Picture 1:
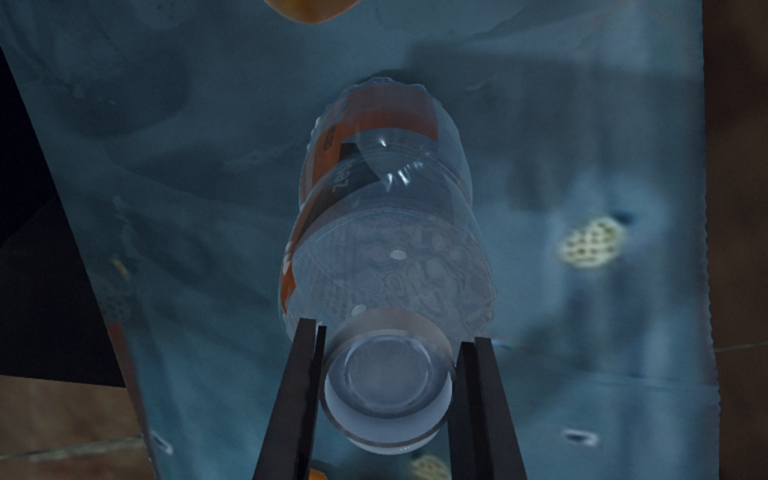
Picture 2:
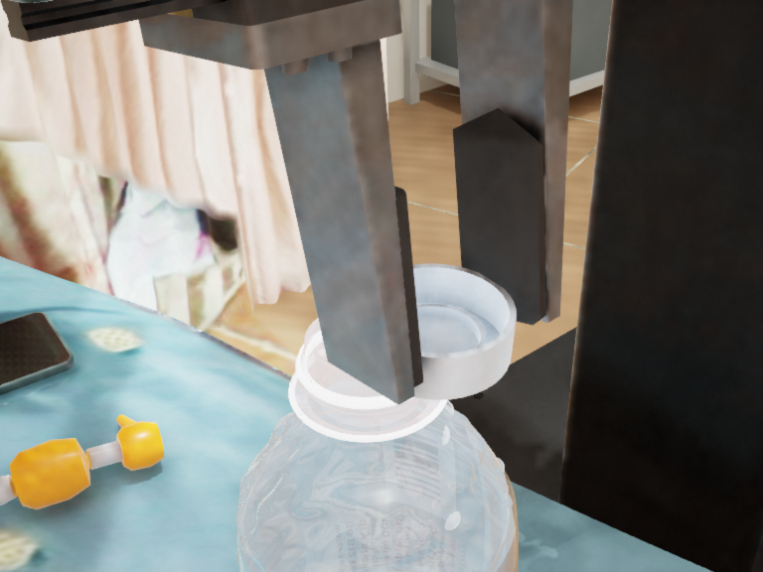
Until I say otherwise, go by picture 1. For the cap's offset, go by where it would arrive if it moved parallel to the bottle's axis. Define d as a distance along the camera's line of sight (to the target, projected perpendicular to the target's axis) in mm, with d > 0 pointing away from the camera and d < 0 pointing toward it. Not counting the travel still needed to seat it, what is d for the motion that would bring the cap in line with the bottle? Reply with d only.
20

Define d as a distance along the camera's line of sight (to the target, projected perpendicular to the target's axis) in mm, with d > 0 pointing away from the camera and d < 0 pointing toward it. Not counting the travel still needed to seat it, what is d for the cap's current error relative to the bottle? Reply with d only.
-20

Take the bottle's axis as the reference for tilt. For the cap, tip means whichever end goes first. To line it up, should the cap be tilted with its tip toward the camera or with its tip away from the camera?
Tilt it 4° with its tip toward the camera.

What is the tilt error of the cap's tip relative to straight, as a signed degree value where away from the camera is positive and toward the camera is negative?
+4°
